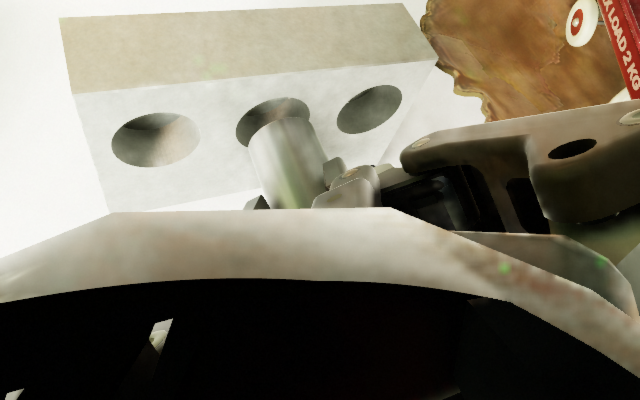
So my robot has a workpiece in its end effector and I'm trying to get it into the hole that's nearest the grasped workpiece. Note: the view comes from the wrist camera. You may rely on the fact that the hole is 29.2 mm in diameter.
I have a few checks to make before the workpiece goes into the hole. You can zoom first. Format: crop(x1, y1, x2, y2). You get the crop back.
crop(200, 30, 390, 220)
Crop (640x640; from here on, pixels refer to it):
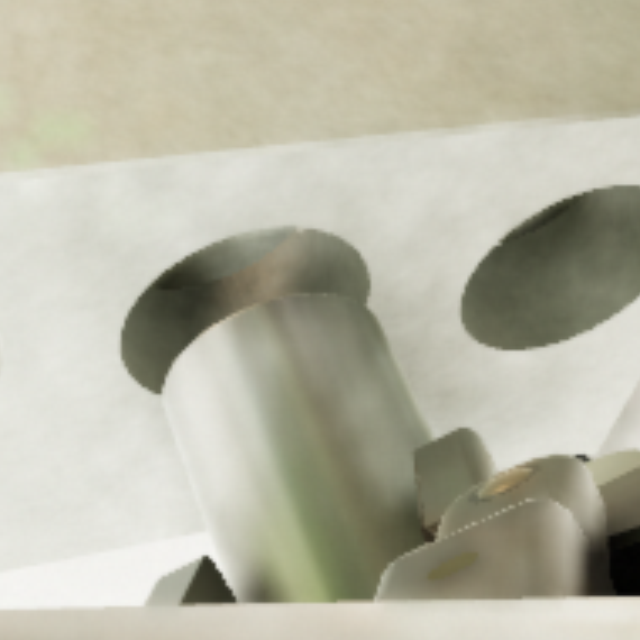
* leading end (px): [272, 365]
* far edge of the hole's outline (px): [275, 386]
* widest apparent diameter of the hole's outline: 262 px
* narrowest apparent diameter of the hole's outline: 155 px
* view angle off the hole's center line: 54 deg
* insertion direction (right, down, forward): [-0.36, -0.83, 0.42]
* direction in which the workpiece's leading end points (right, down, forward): [-0.36, -0.85, 0.39]
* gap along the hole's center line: 1.8 mm
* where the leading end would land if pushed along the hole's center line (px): [267, 353]
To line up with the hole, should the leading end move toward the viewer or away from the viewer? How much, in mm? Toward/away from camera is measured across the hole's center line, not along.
toward, 7.5 mm
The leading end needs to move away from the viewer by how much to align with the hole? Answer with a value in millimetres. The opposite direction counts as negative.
-7.5
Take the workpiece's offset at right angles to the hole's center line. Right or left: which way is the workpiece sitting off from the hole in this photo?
right
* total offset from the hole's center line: 7.5 mm
